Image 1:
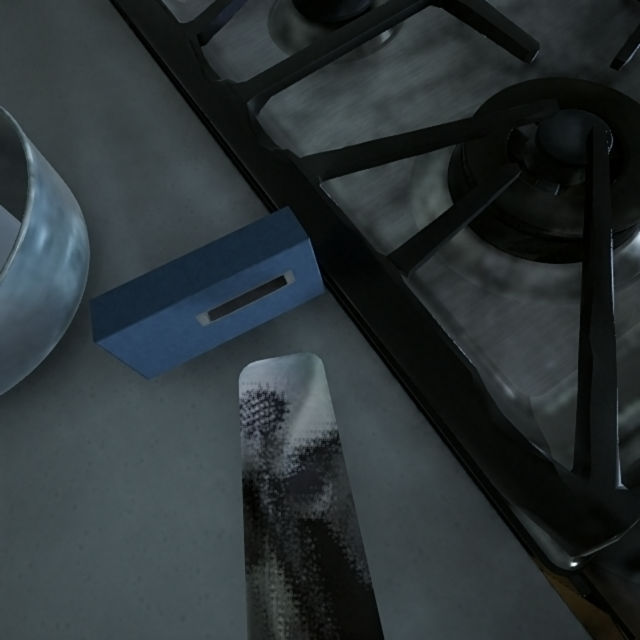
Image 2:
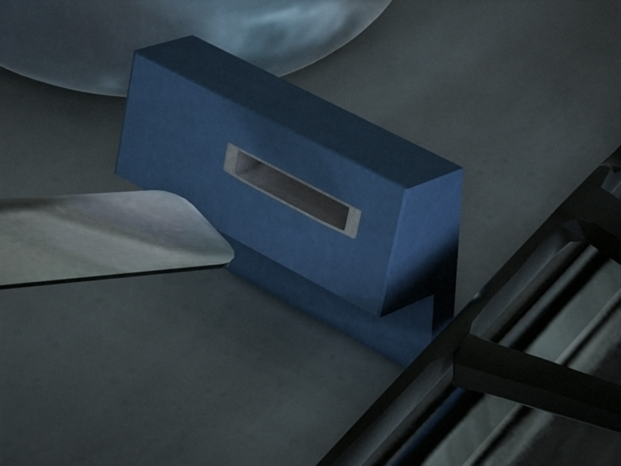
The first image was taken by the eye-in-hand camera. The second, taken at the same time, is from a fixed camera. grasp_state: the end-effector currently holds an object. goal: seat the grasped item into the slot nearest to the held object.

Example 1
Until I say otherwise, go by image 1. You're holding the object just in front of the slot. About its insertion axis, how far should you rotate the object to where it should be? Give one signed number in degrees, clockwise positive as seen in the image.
-8°
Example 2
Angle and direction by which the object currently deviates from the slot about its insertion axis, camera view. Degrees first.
8° clockwise
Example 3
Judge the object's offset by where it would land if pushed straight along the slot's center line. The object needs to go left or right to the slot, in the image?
Left
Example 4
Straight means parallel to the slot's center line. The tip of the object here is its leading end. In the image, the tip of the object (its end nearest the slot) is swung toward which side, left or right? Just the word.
right
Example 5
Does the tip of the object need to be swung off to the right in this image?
No.
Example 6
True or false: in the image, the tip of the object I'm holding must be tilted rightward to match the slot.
False
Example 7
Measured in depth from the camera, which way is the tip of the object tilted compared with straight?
Away from the camera
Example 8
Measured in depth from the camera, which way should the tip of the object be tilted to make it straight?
Toward the camera
